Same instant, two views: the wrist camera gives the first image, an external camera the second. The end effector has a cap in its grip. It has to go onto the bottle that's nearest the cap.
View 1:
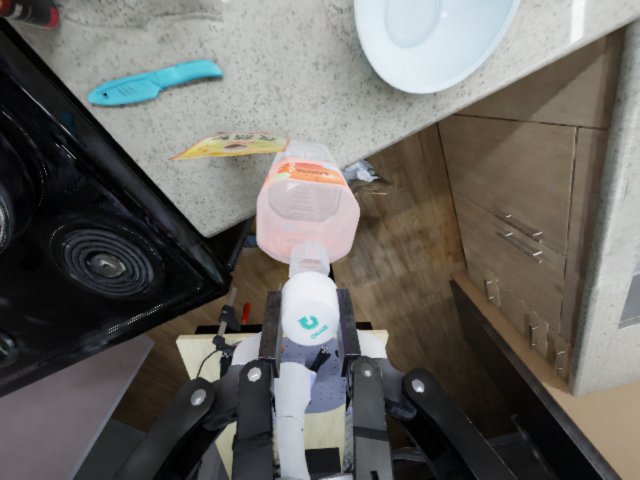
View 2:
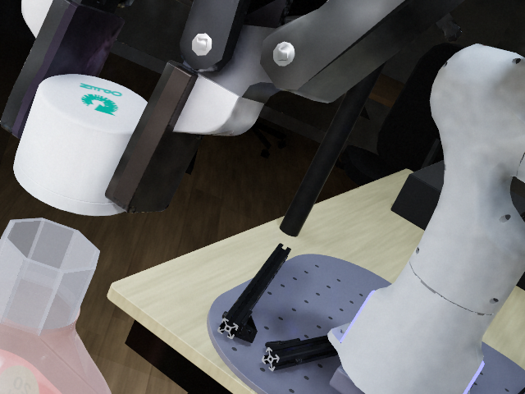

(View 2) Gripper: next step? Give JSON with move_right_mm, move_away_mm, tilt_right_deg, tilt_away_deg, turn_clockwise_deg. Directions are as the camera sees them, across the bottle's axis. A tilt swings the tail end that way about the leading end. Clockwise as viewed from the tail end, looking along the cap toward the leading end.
{"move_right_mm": -0.3, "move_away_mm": 0.1, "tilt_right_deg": 5, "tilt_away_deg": 7, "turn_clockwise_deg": 0}
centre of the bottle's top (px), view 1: [309, 273]
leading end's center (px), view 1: [309, 295]
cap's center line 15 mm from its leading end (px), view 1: [310, 312]
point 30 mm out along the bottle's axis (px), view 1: [310, 308]
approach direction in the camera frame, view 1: [-0.06, -0.52, 0.85]
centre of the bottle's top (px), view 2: [52, 244]
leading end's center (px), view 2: [78, 179]
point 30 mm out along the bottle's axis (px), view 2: [89, 146]
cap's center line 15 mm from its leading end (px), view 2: [91, 130]
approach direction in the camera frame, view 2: [-0.41, 0.85, 0.33]
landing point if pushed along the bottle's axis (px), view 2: [53, 244]
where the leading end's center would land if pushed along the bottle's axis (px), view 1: [309, 273]
